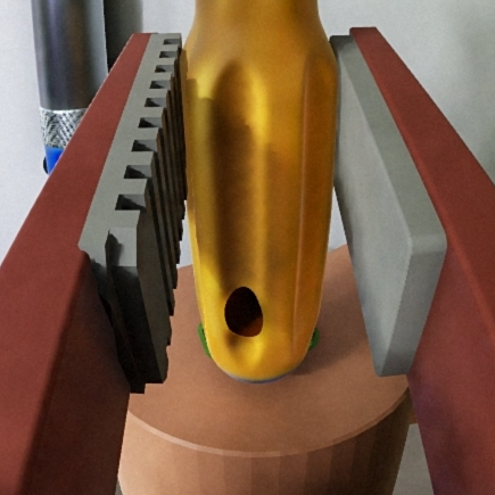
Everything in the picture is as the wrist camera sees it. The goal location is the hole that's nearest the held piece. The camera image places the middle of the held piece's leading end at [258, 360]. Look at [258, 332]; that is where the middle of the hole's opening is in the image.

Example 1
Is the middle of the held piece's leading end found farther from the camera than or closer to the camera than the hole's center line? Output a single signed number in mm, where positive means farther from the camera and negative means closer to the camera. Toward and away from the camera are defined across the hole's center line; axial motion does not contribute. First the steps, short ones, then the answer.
Leading end at [258, 360], hole at [258, 332]
Gap along the axis ≈ 2.9 mm
Pushed straight in, it lands at [258, 372]
Its miss has a component of 40.2 px closer to the camera
Scale that way ≈ 3.28 px/mm
Offset = 40.2 / 3.28 = 12.3 mm
Answer: -12.3
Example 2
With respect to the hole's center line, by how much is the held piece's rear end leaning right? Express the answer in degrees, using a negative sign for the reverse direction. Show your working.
Leading end at [258, 360]
50 mm back along its center line: [257, 87]
If it were straight, that would be at [255, 75]
The difference has a component of 1.8 px right
At about 7.41 px/mm, that's 1.8 / 7.41 = 0.2 mm
Its rear end leans asin(0.2 / 50) = 0° that way
Answer: 0
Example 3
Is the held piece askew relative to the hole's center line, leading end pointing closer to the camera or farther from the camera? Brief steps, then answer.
If it were straight, the held piece would be seen about 50° from end-on
It's seen about 43° from end-on
Its rear end leans 50 - 43 = 7° closer to the camera, so its leading end points farther from the camera
Answer: Farther
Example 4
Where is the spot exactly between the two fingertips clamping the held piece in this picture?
[256, 94]
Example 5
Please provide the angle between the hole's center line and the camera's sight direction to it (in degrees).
53
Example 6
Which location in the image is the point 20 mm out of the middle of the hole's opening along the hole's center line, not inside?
[257, 243]
